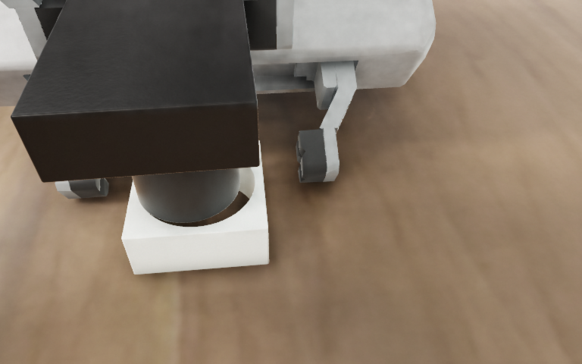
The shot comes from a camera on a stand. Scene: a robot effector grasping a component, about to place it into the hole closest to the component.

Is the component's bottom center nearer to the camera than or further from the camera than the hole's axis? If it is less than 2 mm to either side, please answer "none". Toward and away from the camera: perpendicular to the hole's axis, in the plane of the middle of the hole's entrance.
none
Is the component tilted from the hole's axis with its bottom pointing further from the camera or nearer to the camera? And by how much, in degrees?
further, 1.1 degrees
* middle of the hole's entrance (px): [198, 183]
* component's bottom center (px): [189, 185]
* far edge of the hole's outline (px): [191, 148]
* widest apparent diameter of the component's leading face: 103 px
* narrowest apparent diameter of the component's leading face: 70 px
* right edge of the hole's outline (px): [253, 174]
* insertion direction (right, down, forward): [-0.01, 0.73, 0.69]
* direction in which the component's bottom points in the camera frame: [-0.02, 0.71, 0.70]
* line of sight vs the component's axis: 46.1 degrees
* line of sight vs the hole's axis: 47.3 degrees
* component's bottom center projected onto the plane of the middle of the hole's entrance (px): [190, 188]
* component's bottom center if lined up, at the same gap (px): [197, 181]
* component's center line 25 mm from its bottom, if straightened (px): [179, 128]
